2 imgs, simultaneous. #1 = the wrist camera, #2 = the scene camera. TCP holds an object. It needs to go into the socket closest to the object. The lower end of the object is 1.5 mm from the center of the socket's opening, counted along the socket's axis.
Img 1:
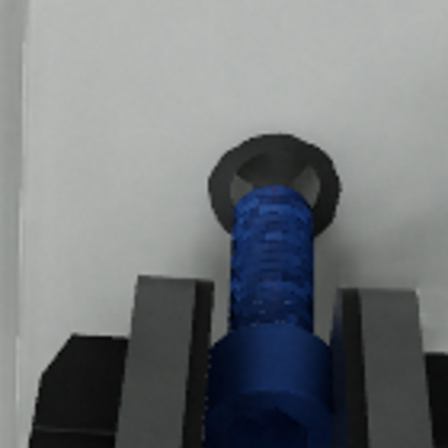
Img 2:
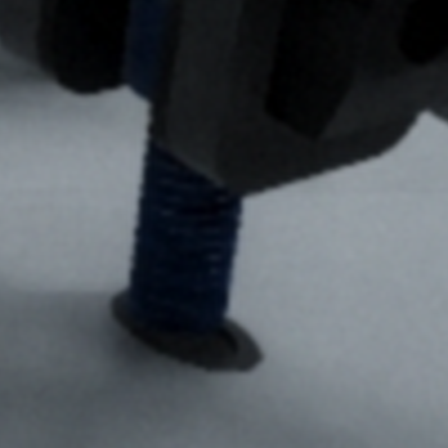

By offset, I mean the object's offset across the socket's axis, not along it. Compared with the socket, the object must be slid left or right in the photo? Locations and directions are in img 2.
Right
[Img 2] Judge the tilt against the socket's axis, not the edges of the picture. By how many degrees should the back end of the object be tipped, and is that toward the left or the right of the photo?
12°, toward the right.
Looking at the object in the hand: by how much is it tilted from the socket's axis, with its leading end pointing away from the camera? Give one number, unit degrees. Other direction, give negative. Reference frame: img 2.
11
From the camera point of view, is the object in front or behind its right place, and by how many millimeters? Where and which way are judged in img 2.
In front, 1.4 mm
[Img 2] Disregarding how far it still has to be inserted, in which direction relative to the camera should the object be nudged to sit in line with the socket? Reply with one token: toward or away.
away
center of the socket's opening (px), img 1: (275, 192)
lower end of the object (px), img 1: (273, 216)
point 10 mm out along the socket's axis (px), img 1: (281, 240)
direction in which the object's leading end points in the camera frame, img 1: [-0.02, -0.59, 0.80]
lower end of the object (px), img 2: (176, 312)
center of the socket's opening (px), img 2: (186, 328)
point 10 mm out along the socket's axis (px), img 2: (230, 216)
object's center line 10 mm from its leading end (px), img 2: (190, 201)
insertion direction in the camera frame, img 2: [-0.34, 0.90, 0.27]
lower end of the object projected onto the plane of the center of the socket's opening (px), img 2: (169, 329)
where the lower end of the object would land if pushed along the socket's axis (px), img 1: (272, 209)
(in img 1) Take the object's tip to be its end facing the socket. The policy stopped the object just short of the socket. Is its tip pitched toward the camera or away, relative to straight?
Its tip is pitched toward the camera.
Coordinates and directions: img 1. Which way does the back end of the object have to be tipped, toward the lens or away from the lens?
Toward the lens
